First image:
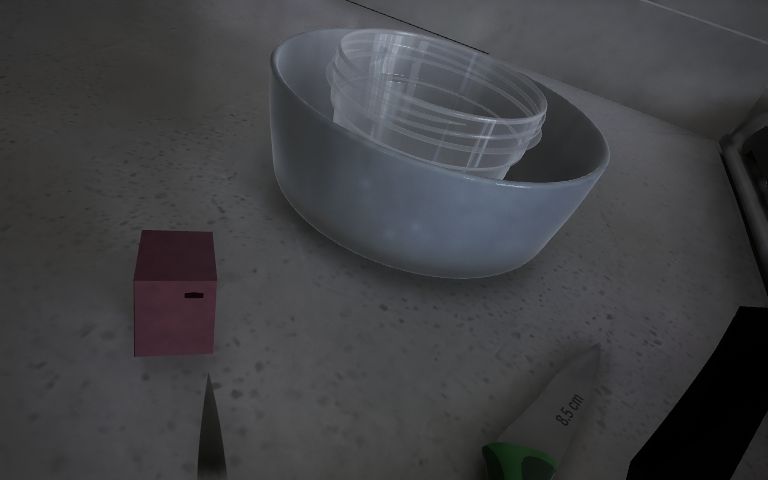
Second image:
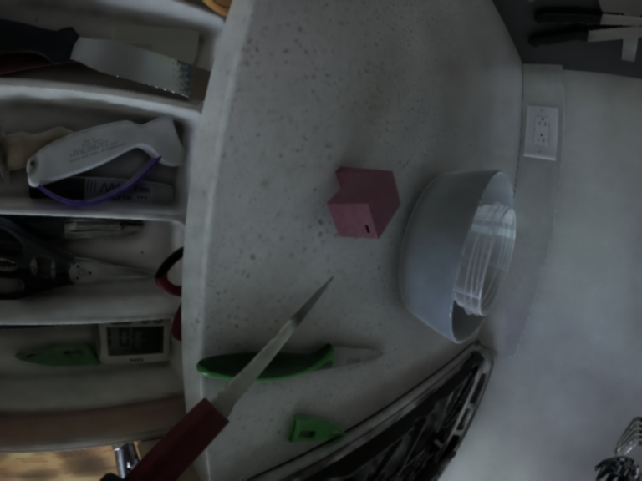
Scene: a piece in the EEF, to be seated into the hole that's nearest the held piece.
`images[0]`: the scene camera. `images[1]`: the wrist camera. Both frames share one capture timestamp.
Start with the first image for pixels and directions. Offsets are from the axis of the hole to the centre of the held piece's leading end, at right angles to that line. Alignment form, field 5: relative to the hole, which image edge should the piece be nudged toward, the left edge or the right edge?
Left edge
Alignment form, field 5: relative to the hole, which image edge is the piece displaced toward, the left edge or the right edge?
Right edge
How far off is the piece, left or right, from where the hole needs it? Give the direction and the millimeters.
3 mm right
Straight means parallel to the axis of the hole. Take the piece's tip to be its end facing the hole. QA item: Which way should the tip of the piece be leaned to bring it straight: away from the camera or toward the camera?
The tip should be leaned 3° away from the camera.
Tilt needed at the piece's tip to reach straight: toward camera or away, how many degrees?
Away, 3°
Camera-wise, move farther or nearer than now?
Nearer
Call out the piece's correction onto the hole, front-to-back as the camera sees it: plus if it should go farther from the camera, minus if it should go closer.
-3 mm
